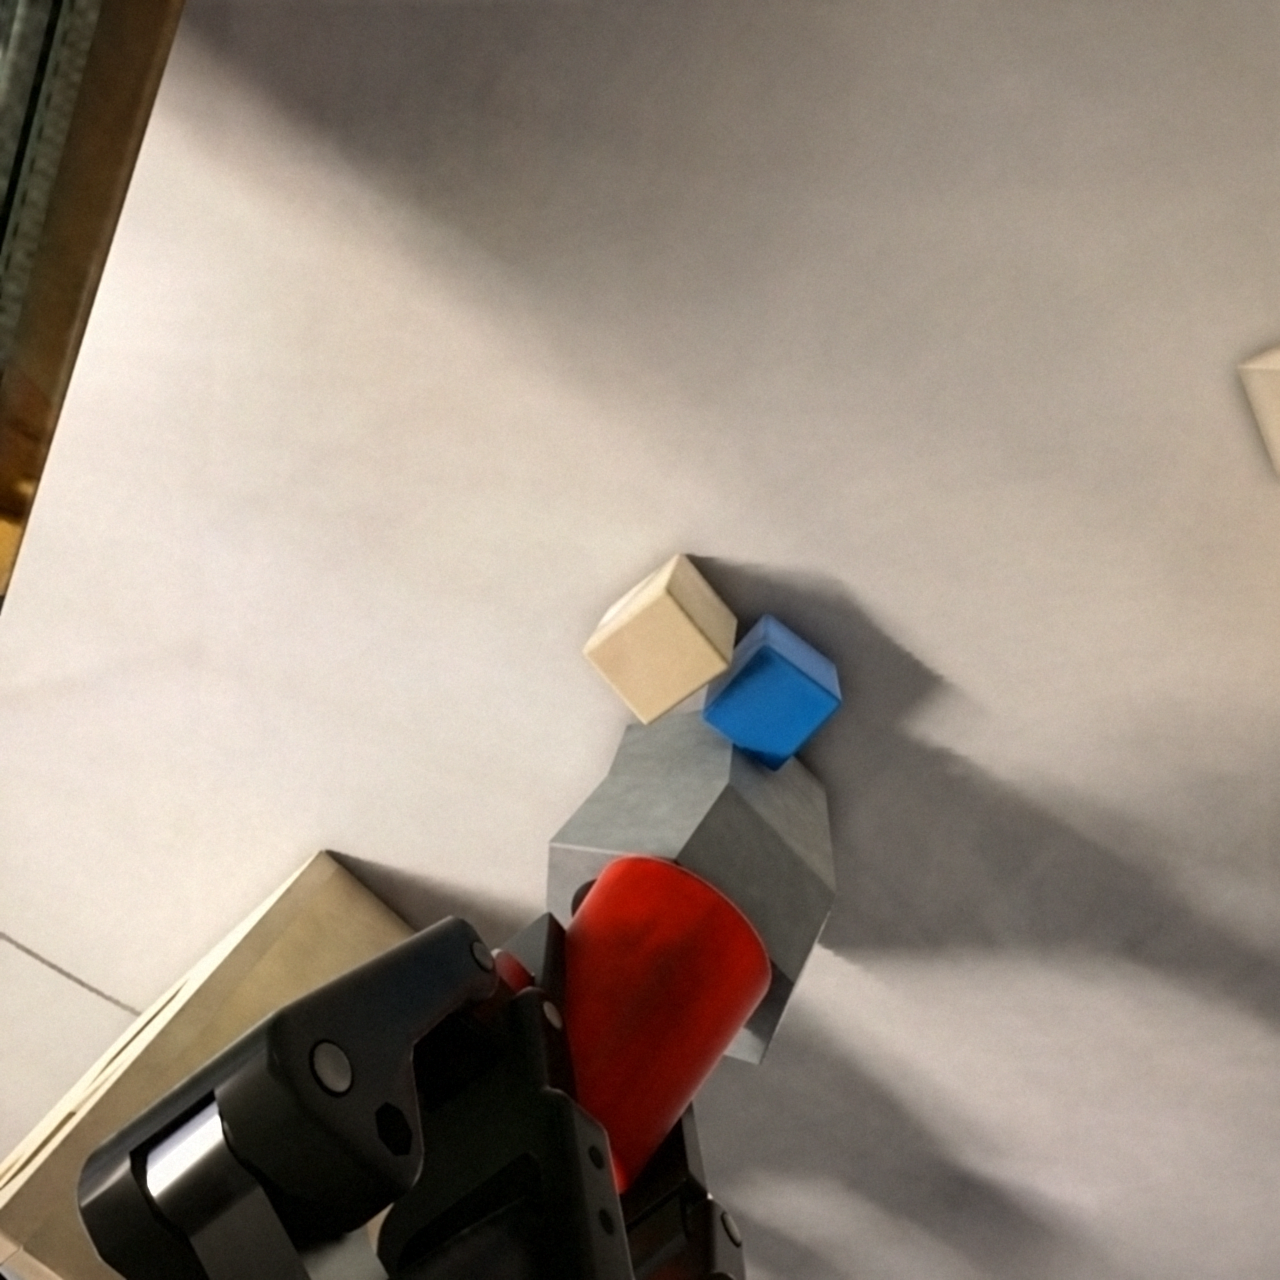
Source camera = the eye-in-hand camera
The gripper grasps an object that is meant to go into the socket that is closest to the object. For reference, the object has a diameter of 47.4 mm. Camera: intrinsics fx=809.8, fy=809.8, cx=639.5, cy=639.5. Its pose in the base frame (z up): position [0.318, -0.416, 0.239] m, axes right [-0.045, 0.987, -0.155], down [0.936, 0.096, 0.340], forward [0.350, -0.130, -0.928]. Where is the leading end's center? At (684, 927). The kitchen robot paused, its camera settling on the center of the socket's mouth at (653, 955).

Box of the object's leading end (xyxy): [604, 852, 773, 998]
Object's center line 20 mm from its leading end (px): (639, 993)
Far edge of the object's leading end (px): (659, 965)
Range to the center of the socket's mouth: 23.2 cm
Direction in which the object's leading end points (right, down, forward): [0.54, -0.51, 0.67]
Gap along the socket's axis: 0.3 cm
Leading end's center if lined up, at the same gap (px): (647, 964)
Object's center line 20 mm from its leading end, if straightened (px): (642, 993)
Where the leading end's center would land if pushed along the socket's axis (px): (690, 917)
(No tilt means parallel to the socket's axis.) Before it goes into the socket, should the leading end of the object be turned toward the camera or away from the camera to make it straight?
away
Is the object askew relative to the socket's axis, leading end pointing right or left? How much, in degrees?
1° right
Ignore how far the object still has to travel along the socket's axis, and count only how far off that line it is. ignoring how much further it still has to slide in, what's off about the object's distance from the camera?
it's too close
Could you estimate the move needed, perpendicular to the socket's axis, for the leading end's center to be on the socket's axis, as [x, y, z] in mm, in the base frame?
[21.3, -9.2, -9.2]
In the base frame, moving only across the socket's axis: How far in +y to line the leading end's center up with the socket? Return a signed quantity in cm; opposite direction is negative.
-0.9
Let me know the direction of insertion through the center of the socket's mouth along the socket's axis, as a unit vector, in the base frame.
[-0.23, 0.36, -0.90]
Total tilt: 3°
